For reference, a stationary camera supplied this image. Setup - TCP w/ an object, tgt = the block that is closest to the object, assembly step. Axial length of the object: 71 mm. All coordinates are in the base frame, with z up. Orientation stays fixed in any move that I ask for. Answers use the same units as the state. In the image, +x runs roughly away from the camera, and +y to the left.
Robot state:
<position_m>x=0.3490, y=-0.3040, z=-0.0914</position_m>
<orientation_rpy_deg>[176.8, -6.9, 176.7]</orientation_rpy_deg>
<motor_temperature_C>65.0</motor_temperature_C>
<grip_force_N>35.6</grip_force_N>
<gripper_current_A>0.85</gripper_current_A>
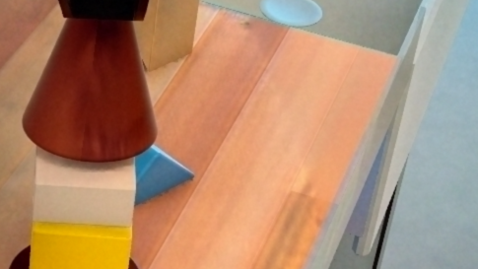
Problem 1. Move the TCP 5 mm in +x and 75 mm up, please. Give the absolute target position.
x=0.3540, y=-0.3040, z=-0.0164

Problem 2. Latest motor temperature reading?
65.0 C
